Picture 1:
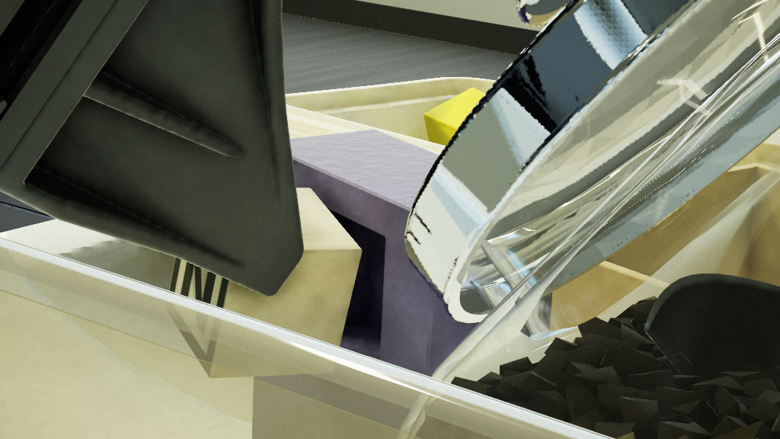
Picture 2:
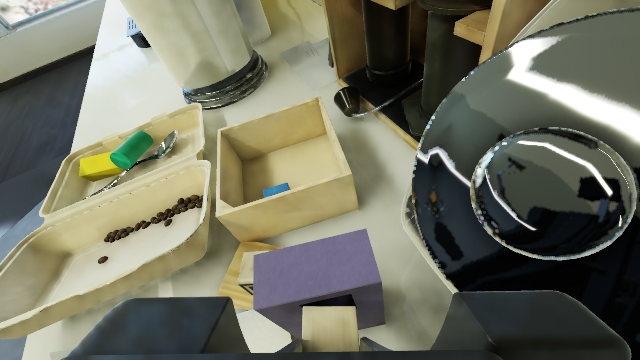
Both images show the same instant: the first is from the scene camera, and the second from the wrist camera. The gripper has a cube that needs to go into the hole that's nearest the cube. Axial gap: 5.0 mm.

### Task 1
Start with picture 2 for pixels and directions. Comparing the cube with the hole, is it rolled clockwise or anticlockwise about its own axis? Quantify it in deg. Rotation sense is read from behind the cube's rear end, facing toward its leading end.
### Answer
Clockwise, 12°
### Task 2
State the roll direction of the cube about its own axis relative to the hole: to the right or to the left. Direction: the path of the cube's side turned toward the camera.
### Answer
Right
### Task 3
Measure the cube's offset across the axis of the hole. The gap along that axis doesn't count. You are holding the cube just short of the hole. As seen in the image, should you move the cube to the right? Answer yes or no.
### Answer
Yes
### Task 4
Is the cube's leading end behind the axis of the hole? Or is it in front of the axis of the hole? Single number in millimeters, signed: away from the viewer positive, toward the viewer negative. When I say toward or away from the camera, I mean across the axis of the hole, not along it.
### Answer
-1.8
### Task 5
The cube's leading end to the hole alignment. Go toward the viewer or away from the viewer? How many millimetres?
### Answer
Away, 1.8 mm
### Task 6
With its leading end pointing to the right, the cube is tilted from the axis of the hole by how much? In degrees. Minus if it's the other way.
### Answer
8
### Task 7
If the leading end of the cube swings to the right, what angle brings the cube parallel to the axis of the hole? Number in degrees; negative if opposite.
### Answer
-8
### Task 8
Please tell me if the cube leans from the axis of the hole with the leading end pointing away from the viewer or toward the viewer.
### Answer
Away
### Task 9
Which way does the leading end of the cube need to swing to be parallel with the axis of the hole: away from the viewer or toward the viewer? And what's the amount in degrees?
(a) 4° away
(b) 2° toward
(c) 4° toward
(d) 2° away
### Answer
c
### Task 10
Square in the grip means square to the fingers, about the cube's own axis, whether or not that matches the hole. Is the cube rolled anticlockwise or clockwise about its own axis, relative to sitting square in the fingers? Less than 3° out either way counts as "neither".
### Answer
neither
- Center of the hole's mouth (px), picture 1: [344, 286]
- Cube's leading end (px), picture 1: [322, 279]
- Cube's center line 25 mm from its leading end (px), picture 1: [217, 281]
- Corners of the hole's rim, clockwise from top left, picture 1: [311, 200], [385, 235], [379, 375], [306, 333]
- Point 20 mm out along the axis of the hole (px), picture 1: [267, 299]
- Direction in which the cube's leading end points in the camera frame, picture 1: [0.88, 0.00, 0.47]
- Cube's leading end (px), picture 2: [328, 315]
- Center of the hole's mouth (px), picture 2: [330, 306]
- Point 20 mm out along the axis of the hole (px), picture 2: [336, 344]
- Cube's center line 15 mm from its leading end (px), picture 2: [329, 344]
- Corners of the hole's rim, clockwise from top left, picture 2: [299, 305], [351, 293], [357, 308], [311, 318]
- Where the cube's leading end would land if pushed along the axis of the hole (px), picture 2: [327, 306]
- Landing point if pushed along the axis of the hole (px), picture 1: [341, 276]
